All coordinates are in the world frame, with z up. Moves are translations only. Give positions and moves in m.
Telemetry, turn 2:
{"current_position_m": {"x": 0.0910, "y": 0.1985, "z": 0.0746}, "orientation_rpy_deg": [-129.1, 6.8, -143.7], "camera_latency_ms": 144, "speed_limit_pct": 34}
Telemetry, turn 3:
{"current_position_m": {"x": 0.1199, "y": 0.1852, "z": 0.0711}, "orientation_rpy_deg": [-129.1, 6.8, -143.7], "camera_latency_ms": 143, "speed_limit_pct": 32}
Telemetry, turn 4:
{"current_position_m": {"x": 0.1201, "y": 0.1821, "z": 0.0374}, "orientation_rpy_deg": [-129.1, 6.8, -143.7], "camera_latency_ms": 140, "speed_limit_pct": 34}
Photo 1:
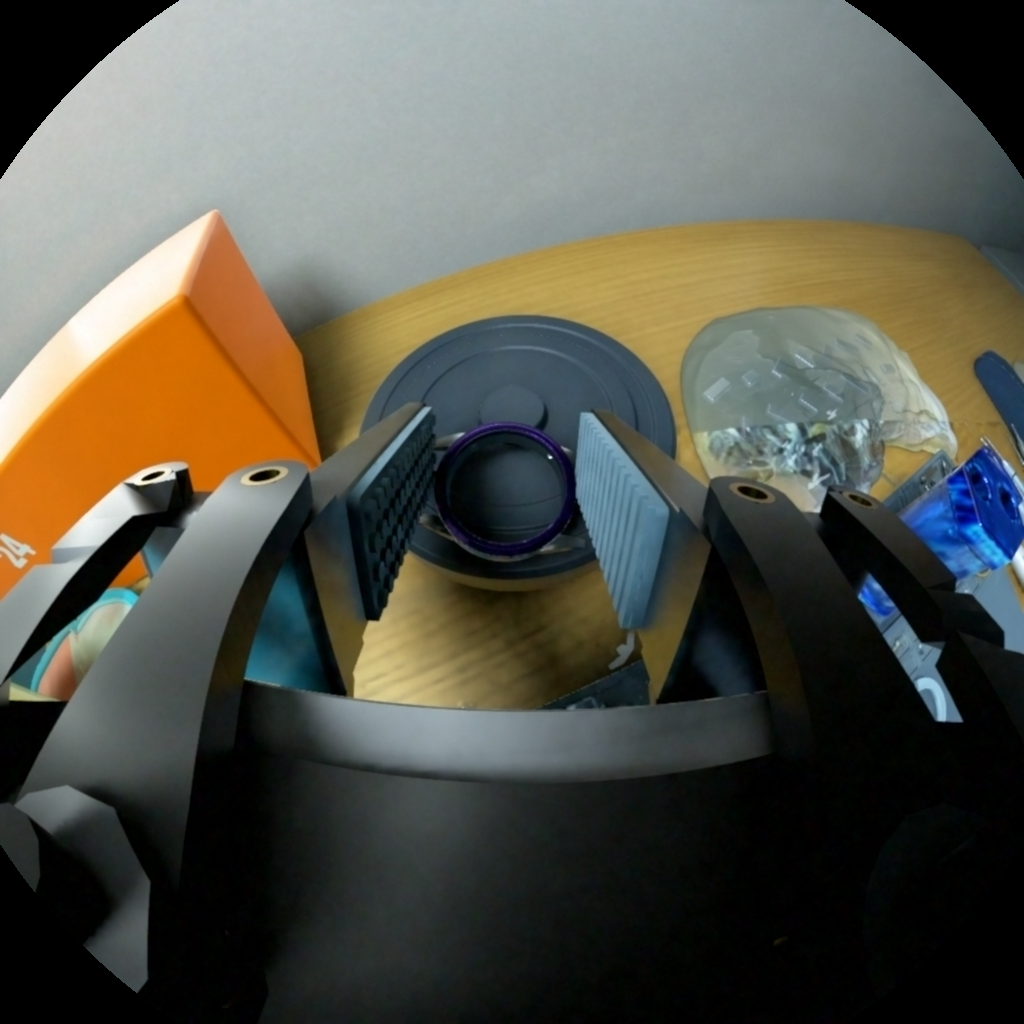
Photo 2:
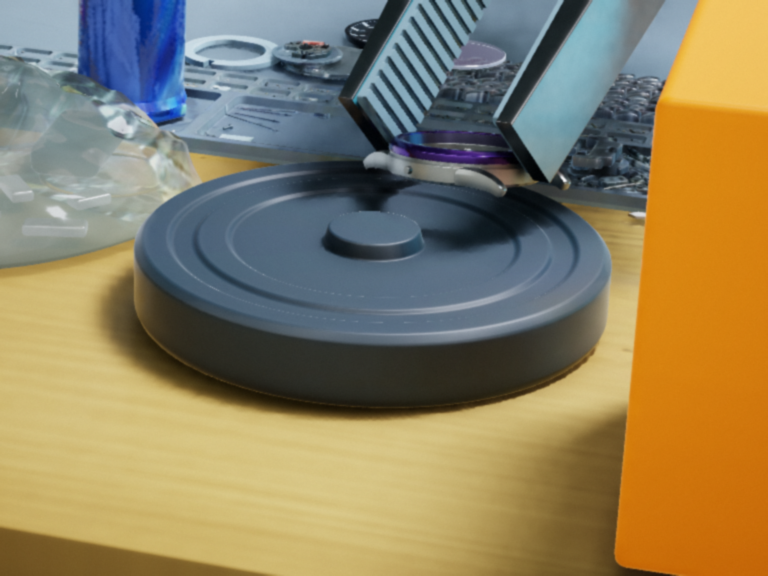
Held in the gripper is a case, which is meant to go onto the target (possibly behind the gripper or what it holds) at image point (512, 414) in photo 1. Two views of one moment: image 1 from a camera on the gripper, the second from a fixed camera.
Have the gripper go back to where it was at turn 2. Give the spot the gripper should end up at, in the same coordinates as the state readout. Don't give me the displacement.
{"x": 0.0910, "y": 0.1985, "z": 0.0746}

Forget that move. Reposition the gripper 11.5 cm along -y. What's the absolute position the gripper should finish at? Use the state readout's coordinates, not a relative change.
{"x": 0.1201, "y": 0.0671, "z": 0.0374}

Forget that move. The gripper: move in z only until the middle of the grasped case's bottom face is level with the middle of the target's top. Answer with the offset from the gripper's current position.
{"x": 0.0000, "y": 0.0000, "z": -0.0063}
